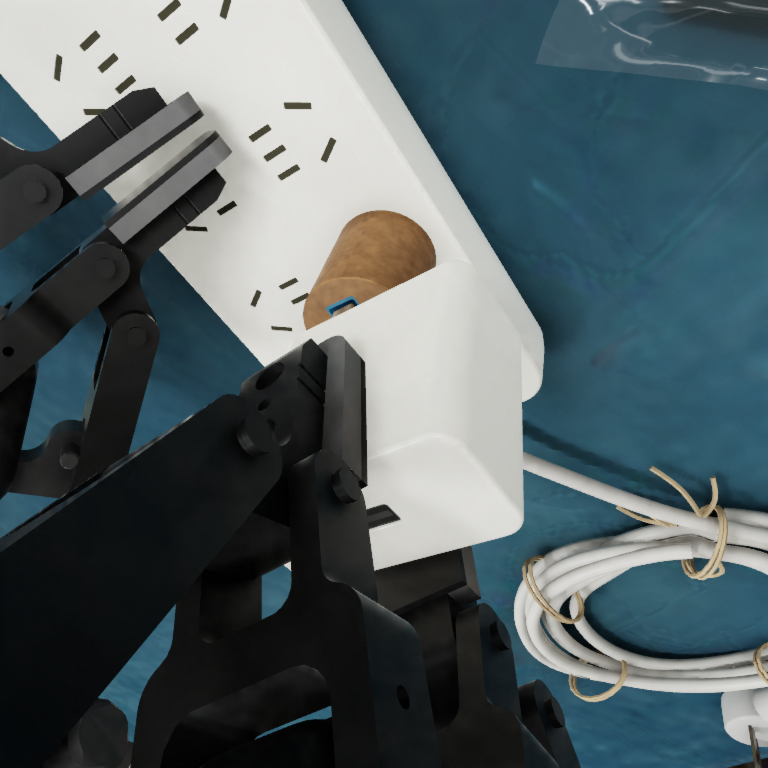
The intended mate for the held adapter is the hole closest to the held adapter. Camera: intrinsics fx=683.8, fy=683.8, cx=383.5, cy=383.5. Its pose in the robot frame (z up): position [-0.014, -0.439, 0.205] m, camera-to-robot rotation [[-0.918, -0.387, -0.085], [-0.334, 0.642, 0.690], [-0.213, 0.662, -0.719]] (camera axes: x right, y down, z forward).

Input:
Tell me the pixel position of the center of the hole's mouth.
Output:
(357, 326)
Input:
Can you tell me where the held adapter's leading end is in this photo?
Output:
(358, 326)
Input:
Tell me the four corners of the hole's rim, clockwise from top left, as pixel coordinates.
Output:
(328, 309), (353, 298), (387, 343), (362, 353)
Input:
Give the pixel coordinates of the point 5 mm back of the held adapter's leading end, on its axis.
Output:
(355, 338)
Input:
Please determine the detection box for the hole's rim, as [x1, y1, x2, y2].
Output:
[328, 298, 387, 353]
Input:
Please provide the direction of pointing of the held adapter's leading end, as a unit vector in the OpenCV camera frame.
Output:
[0.14, -0.68, 0.72]
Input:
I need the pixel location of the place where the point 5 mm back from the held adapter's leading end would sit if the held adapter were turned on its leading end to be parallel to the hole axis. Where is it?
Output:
(354, 338)
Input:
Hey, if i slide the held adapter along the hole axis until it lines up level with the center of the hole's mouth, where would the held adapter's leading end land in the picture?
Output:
(362, 315)
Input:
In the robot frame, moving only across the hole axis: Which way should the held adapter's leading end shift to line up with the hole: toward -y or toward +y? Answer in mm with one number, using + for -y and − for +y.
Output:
-4
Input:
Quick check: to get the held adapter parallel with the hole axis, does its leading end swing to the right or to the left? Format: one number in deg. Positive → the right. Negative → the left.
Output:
4
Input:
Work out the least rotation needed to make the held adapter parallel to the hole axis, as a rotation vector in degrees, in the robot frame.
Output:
[-1, 4, 0]
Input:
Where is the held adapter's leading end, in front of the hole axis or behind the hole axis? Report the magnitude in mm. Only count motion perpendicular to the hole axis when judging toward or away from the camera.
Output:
4 mm in front
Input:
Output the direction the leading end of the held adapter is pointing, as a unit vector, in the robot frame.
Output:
[0.08, 0.02, -1.00]
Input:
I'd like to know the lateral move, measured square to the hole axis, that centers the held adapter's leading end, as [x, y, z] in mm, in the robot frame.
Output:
[0.0, 4.1, 0.0]
